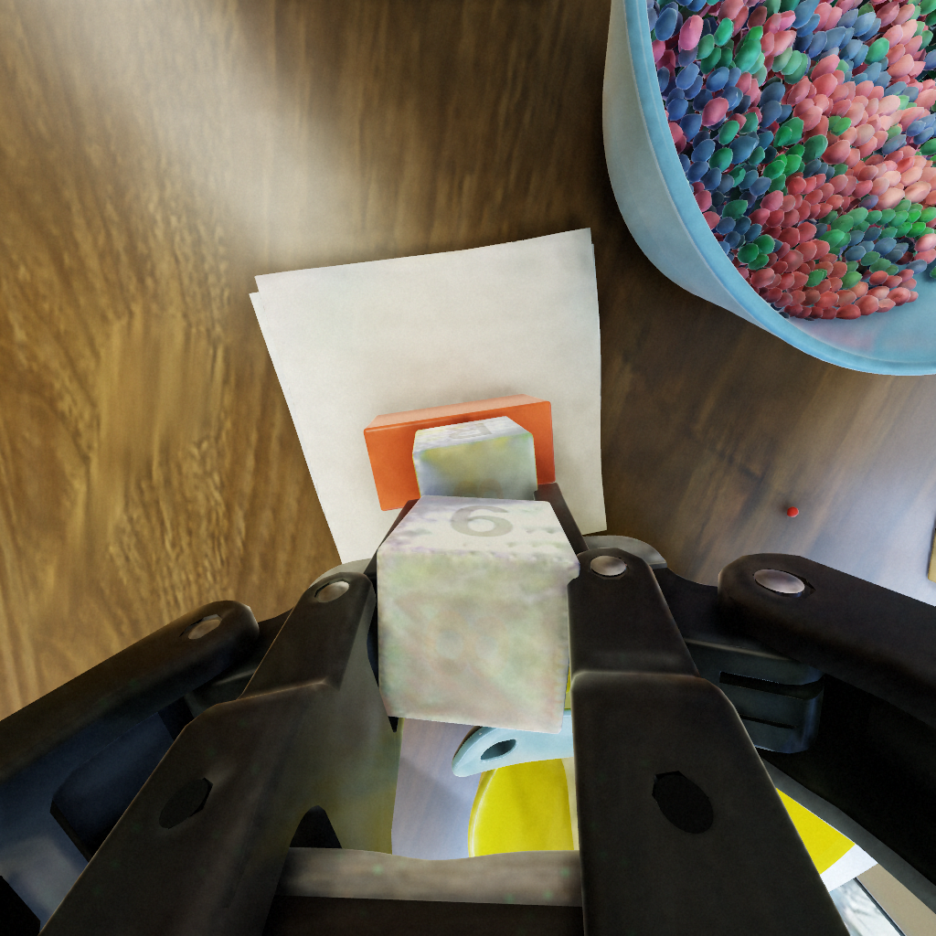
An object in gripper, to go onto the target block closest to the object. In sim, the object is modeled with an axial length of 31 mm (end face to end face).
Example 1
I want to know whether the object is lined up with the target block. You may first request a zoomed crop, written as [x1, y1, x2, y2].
[270, 300, 680, 710]
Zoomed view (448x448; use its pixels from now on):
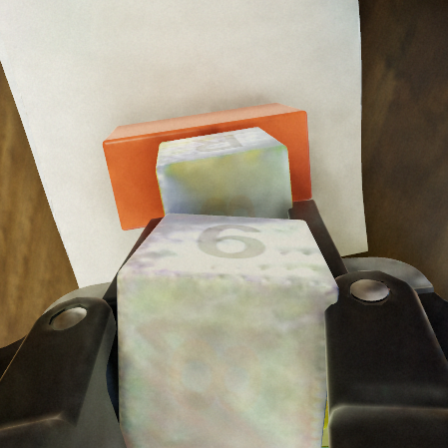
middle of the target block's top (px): [231, 218]
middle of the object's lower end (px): [231, 280]
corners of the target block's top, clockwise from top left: [154, 167], [288, 144], [299, 263], [178, 286]
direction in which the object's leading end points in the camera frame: [0.09, -0.20, 0.98]
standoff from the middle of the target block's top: 7.6 mm
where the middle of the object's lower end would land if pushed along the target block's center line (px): [226, 263]
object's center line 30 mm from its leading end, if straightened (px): [265, 392]

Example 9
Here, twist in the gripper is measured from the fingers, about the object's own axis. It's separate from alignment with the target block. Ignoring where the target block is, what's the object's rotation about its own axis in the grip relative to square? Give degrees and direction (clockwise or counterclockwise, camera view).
11.1° clockwise

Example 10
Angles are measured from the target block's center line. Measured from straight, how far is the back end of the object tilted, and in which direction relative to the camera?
8.6°, toward the camera

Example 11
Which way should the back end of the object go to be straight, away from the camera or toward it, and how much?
Away from the camera, 8.6 degrees.

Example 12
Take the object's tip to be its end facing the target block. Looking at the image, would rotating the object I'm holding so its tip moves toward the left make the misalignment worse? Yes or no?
No

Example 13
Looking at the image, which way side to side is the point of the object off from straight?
Right

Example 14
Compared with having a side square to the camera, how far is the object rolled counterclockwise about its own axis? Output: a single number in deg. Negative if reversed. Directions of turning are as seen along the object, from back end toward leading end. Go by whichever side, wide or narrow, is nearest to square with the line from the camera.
3.3

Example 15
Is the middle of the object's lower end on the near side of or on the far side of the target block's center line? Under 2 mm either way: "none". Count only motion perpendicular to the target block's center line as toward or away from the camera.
far side

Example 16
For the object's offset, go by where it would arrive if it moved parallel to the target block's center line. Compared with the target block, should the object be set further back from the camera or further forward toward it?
Further forward

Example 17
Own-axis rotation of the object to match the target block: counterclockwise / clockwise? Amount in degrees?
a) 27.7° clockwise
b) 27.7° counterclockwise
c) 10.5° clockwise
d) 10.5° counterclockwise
d
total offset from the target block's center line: 11.5 mm
